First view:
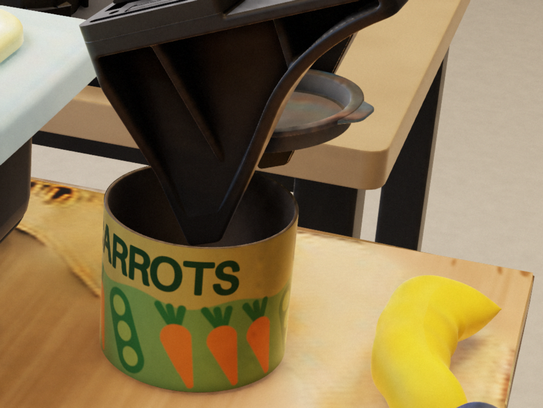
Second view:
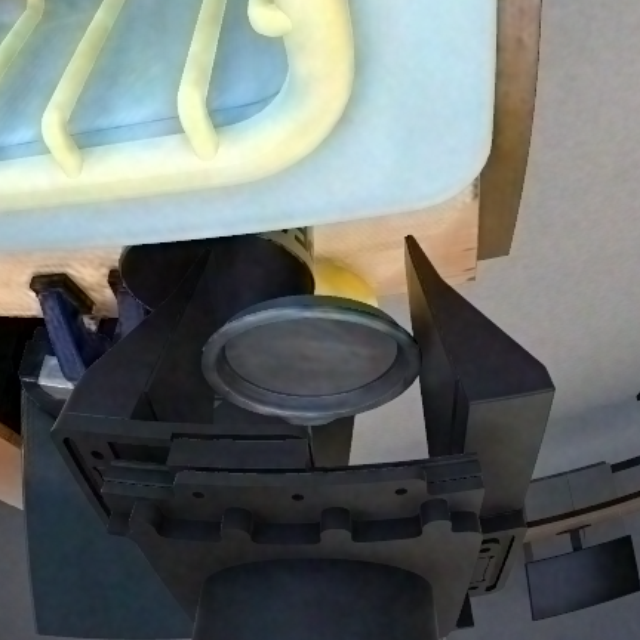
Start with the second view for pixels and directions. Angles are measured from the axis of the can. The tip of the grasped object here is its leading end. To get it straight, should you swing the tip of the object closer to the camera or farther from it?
closer

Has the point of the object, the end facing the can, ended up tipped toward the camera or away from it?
Away from it

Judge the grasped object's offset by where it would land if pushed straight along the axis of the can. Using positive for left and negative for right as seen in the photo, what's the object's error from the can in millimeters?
-31.3 mm

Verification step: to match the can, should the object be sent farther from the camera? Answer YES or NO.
NO

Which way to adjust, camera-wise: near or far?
Near.
